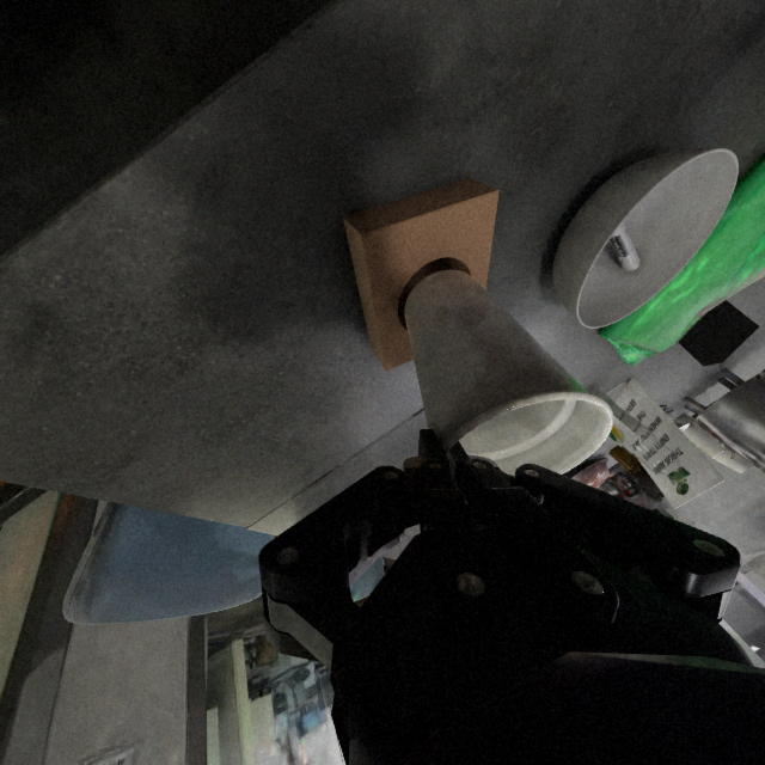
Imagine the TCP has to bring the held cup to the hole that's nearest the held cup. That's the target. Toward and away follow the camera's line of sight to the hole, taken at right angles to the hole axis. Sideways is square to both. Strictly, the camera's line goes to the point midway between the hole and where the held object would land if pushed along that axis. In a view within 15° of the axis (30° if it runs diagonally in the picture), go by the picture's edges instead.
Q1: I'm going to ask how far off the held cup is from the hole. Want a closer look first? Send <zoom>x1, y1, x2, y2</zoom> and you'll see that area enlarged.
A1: <zoom>360, 160, 740, 540</zoom>
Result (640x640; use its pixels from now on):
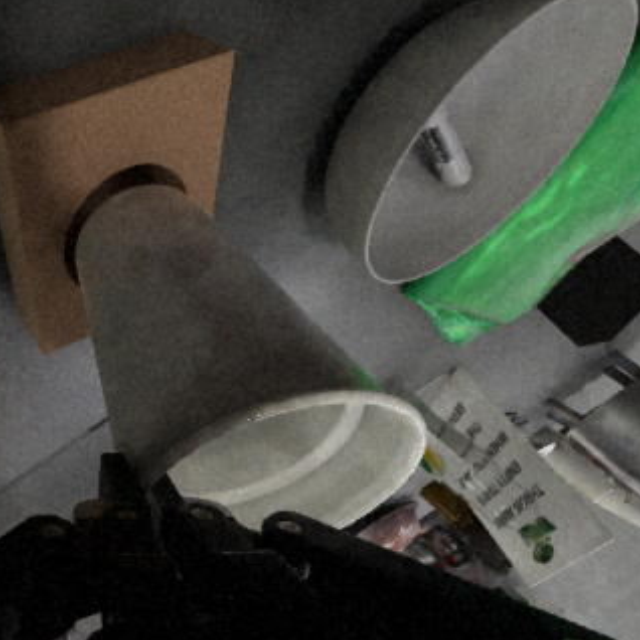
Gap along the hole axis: 10.7 mm
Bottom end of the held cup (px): (138, 245)
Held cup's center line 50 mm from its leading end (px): (169, 304)
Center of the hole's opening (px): (127, 234)
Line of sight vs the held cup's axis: 36.0°
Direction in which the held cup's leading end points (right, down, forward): [-0.14, -0.70, 0.70]
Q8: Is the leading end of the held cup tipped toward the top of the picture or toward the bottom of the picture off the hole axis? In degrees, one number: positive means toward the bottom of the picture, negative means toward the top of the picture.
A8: -10.6
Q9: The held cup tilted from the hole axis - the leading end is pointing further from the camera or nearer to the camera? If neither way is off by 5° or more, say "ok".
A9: Further
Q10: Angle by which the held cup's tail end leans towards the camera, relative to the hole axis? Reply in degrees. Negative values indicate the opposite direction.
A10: +11.5
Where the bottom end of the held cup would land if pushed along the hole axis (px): (127, 234)
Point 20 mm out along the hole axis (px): (148, 254)
